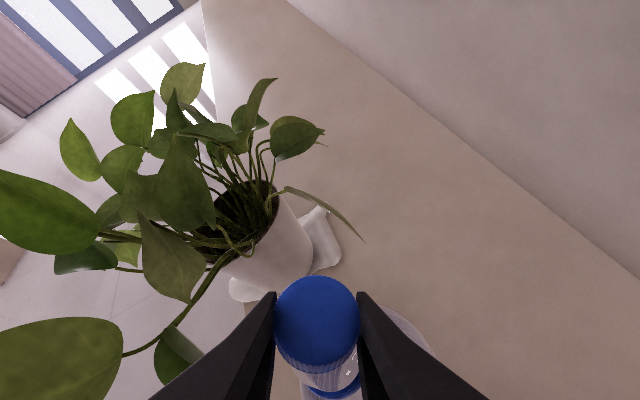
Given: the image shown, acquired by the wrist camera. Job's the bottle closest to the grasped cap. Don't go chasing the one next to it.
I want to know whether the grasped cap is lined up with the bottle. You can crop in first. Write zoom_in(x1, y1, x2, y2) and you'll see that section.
zoom_in(250, 220, 430, 400)
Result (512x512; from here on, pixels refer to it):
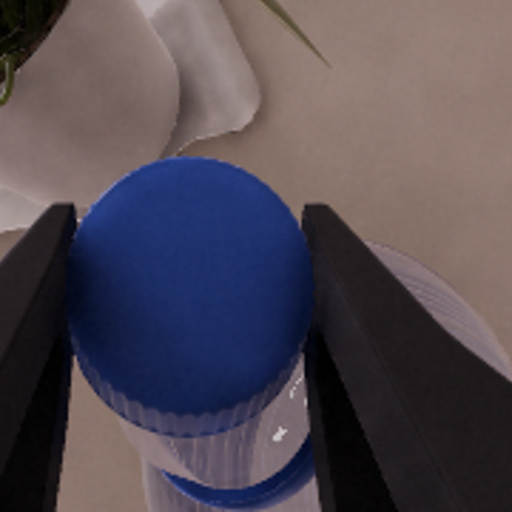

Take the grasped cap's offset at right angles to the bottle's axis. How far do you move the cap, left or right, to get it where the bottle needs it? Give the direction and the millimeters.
2.4 mm left

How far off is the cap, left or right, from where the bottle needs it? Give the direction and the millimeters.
2.4 mm right

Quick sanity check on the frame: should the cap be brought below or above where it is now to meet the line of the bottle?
Below

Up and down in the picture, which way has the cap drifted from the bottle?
Up

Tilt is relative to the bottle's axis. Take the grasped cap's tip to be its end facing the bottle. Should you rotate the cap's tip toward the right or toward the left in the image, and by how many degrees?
Toward the right, 26°
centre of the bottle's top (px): (198, 360)
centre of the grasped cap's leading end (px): (188, 302)
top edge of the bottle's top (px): (198, 260)
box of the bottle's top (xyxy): [112, 260, 293, 476]
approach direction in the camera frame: [0.41, 0.58, 0.70]
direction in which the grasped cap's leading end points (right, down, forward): [-0.03, 0.60, 0.80]
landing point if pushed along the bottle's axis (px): (215, 321)
